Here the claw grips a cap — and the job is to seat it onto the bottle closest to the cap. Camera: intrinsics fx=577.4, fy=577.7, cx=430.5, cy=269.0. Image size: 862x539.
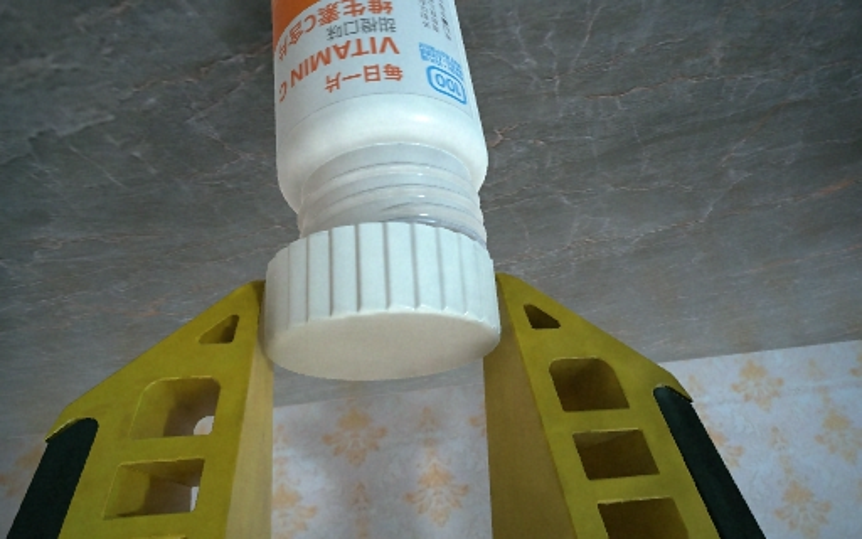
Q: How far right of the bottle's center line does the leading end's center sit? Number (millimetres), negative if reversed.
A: -3.0
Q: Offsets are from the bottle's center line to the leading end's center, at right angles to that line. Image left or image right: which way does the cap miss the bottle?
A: Image left
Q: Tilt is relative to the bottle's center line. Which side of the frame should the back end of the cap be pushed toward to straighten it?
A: Right
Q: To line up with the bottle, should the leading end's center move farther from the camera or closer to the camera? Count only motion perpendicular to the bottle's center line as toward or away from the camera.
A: Farther
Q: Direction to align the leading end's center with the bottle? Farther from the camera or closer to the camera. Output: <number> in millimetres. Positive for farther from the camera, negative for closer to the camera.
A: 3.2
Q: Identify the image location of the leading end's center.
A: (381, 276)
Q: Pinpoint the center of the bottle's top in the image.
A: (396, 269)
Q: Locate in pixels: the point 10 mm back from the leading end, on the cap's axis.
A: (384, 326)
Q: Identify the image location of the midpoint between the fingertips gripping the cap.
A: (381, 285)
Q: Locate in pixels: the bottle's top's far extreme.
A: (399, 303)
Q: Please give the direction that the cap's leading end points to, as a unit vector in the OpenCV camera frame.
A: [-0.08, -0.91, 0.41]
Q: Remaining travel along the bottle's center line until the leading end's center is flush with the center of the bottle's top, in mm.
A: 2.5 mm
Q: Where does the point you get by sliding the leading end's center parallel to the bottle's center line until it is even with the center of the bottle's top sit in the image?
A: (380, 264)
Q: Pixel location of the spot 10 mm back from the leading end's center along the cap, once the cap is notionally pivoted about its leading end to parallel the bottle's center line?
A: (387, 326)
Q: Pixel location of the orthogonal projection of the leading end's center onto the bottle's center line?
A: (398, 281)
